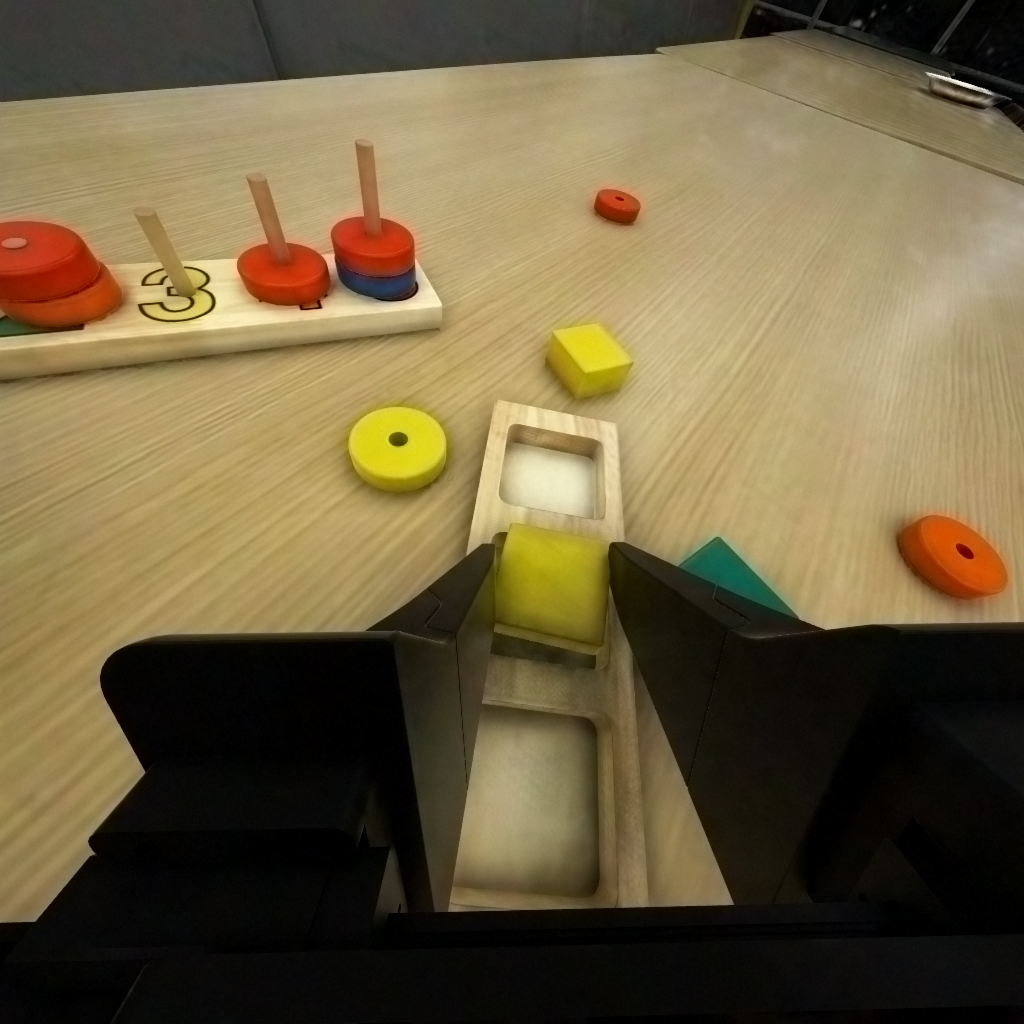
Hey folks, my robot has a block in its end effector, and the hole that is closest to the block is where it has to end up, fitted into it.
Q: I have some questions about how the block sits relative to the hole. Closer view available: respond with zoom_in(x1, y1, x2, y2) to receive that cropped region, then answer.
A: zoom_in(420, 510, 650, 740)
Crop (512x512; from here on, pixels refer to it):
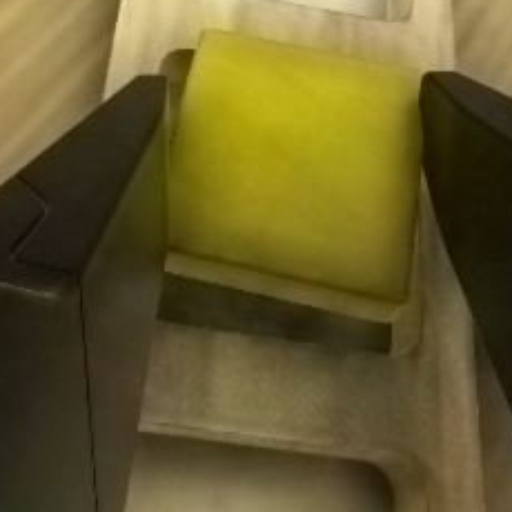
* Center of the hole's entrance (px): (283, 190)
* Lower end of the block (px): (288, 182)
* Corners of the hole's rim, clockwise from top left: (161, 43), (416, 87), (424, 360), (119, 315)
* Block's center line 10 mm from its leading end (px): (295, 152)
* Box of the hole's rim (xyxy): [119, 43, 424, 360]
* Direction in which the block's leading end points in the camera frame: [-0.01, 0.55, 0.83]
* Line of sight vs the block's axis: 22°
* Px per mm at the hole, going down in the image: 6.9
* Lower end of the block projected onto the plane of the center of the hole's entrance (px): (282, 190)
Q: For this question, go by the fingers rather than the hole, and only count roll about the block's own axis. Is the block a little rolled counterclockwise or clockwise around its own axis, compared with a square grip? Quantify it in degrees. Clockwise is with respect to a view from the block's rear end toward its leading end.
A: Clockwise, 14°
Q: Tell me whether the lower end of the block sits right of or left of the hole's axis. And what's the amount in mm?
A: 0.0 mm
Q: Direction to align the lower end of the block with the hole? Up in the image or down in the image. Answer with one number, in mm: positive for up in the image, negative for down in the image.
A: 0.0
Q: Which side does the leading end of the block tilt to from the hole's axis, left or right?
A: Right
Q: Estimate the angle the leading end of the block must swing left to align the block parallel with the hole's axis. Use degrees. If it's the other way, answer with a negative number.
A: +9
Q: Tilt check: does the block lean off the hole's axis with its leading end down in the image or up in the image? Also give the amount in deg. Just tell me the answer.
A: Down, 2°
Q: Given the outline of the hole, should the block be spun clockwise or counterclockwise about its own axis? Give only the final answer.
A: Counterclockwise
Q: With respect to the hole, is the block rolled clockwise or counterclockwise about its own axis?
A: Clockwise
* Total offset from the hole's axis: 0.0 mm
